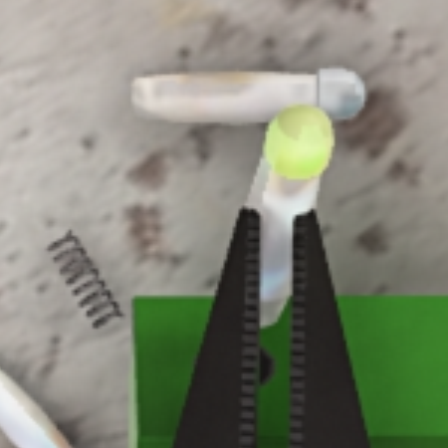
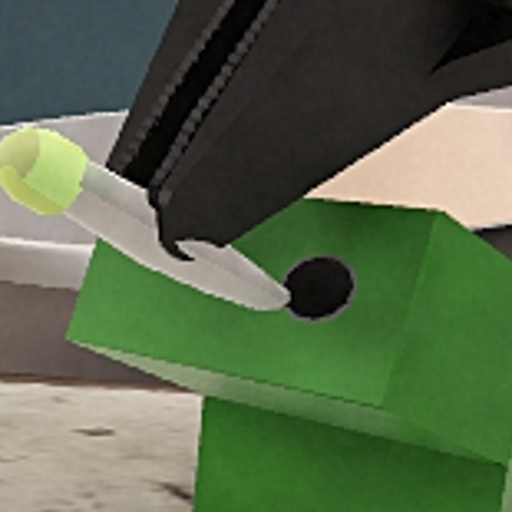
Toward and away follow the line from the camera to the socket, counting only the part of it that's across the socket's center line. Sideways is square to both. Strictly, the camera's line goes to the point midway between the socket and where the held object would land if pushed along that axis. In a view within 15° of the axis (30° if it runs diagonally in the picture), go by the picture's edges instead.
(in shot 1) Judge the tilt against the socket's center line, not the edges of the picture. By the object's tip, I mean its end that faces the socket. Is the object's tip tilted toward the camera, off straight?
No.
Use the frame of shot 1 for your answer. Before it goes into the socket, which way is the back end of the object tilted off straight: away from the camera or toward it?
The back end is tilted 2° toward the camera.
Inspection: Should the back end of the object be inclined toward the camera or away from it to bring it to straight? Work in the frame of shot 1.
The back end should be inclined 2° away from the camera.
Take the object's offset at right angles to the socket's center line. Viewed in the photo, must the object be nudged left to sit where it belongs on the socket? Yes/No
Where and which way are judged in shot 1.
Yes
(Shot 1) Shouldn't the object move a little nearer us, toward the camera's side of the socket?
Yes
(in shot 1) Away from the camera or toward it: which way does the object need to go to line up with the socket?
toward
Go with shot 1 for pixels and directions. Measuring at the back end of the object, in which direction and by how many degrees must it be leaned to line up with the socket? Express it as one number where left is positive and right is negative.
+5°
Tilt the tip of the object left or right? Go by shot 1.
Right
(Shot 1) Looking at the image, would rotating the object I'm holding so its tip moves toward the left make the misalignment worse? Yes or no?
Yes
